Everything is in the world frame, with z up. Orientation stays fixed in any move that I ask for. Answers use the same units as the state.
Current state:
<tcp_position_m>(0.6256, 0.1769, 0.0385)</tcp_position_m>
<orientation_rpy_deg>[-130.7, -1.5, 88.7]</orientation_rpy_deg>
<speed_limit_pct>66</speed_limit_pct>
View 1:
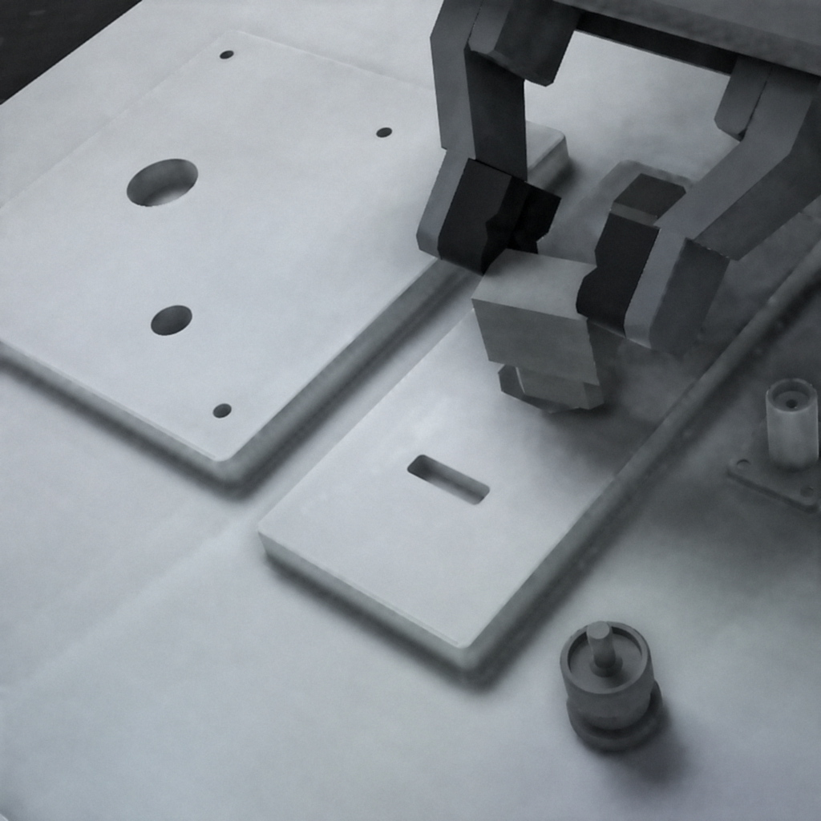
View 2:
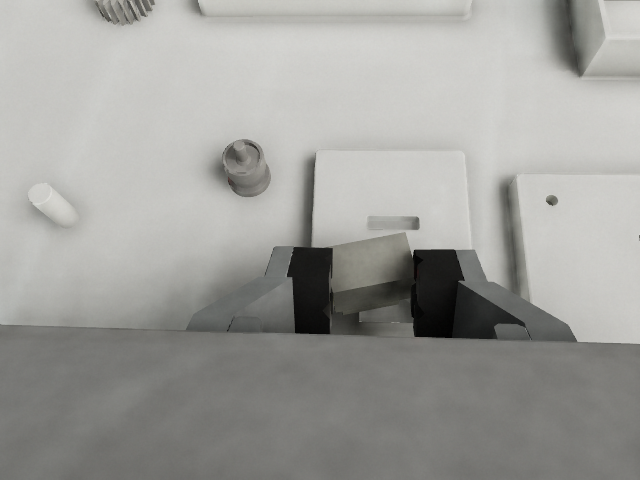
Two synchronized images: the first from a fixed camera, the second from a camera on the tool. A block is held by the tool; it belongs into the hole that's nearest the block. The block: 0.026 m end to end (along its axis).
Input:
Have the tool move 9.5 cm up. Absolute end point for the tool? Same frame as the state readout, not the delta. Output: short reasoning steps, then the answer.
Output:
Now at (0.6256, 0.1769, 0.0385)
Move by (0.0000, 0.0000, 0.0950)
x: 0.6256 + 0.0000 = 0.6256
y: 0.1769 + 0.0000 = 0.1769
z: 0.0385 + 0.0950 = 0.1335
=> (0.6256, 0.1769, 0.1335)
